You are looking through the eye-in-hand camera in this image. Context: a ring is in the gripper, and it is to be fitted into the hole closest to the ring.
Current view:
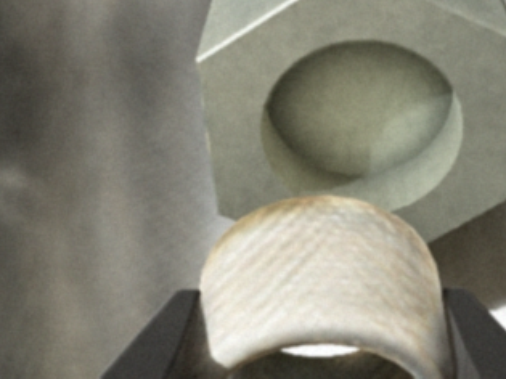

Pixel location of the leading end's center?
[320, 286]
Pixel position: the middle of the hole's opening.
[361, 131]
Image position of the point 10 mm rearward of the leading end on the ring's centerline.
[320, 350]
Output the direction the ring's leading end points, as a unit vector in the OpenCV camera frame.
[-0.02, -0.46, 0.89]
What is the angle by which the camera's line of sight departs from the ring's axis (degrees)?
45
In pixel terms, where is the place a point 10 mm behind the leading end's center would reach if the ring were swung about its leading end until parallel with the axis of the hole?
[319, 345]
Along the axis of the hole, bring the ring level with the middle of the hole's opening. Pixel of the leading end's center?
[320, 136]
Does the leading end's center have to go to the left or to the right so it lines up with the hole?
right
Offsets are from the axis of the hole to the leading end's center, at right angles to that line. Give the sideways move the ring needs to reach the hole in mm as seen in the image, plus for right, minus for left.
+6.6 mm
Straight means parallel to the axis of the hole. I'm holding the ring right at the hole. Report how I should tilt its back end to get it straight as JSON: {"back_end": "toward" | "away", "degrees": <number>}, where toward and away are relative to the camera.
{"back_end": "toward", "degrees": 5}
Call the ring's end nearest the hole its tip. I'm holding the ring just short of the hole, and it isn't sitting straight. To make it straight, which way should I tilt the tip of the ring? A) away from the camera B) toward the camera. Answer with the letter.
A
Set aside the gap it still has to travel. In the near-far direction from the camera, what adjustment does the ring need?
Move it nearer the camera.
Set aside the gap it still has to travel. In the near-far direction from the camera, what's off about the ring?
It's too far from the camera.
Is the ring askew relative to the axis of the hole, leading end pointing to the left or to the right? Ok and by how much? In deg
0°
